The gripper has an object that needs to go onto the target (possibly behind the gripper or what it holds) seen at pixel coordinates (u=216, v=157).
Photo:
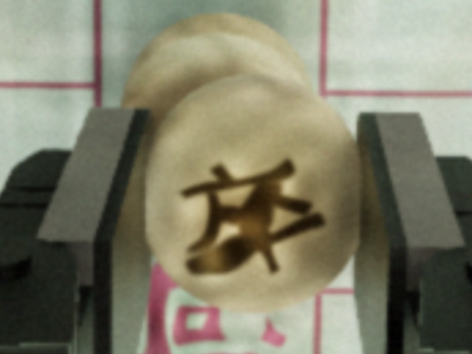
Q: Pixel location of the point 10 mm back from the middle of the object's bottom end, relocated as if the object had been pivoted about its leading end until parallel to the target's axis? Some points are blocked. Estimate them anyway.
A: (253, 217)

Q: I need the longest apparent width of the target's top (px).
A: 210

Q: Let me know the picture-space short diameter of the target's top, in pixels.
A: 193

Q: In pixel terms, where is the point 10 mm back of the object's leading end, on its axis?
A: (253, 203)

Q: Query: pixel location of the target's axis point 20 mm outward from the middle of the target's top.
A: (210, 235)

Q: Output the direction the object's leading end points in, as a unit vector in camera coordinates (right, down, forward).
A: [0.00, -0.04, 1.00]

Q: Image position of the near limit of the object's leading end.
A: (258, 71)

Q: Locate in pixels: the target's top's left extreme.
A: (110, 154)

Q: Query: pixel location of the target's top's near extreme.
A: (219, 57)

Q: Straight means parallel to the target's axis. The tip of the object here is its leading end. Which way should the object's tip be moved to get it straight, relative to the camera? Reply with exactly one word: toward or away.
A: toward

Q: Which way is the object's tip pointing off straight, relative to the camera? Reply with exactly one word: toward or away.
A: away

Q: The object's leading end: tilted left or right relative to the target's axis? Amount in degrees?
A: 1° right

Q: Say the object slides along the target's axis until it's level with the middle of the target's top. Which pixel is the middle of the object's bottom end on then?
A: (253, 161)
